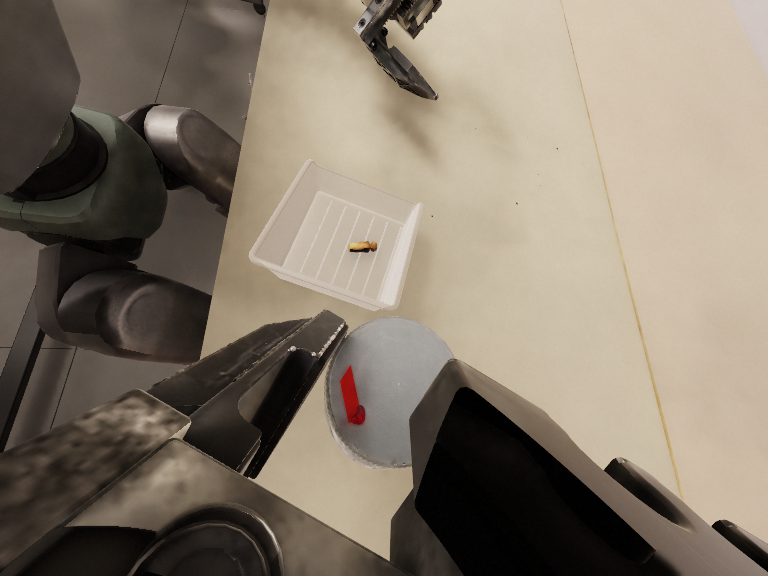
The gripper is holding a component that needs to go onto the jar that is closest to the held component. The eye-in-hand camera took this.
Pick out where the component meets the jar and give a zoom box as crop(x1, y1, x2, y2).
crop(230, 256, 550, 576)
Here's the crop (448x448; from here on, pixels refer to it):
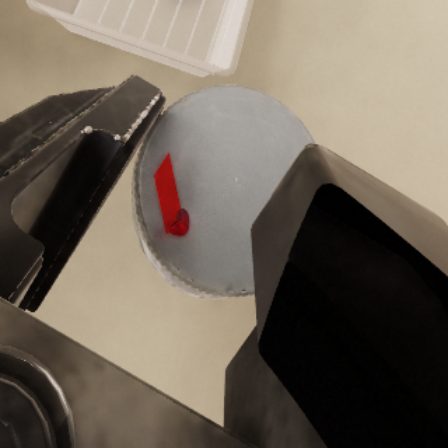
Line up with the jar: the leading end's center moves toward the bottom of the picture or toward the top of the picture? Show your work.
Leading end at (227, 181), jar at (223, 210)
Gap along the axis ≈ 4.5 mm
Pushed straight on, it lands at (224, 180)
Its miss has a component of 30.4 px toward the top of the picture
Scale that way ≈ 3.84 px/mm
Offset = 30.4 / 3.84 = 7.9 mm
So: down
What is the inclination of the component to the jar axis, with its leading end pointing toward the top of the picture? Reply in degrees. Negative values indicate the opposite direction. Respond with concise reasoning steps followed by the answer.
Leading end at (227, 181)
10 mm back along its center line: (238, 179)
If it were straight, that would be at (236, 185)
The difference has a component of 5.7 px toward the top of the picture
At about 4.33 px/mm, that's 5.7 / 4.33 = 1.3 mm
Its rear end leans asin(1.3 / 10) = 7° that way, so its leading end points toward the bottom of the picture
So: -7
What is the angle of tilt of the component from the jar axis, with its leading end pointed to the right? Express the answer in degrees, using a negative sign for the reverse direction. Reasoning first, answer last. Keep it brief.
Leading end at (227, 181)
10 mm back along its center line: (238, 179)
If it were straight, that would be at (236, 185)
The difference has a component of 2.3 px to the right
At about 3.96 px/mm, that's 2.3 / 3.96 = 0.6 mm
Its rear end leans asin(0.6 / 10) = 3° that way, so its leading end points to the left
So: -3
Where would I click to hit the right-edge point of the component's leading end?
(312, 180)
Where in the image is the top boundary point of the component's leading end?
(223, 90)
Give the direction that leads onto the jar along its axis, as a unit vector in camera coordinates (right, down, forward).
[-0.18, 0.26, 0.95]
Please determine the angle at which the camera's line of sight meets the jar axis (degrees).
14
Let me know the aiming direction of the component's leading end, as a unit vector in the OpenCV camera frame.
[-0.24, 0.38, 0.89]
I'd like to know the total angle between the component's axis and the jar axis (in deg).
8
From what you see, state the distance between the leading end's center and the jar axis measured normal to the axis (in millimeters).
7.9
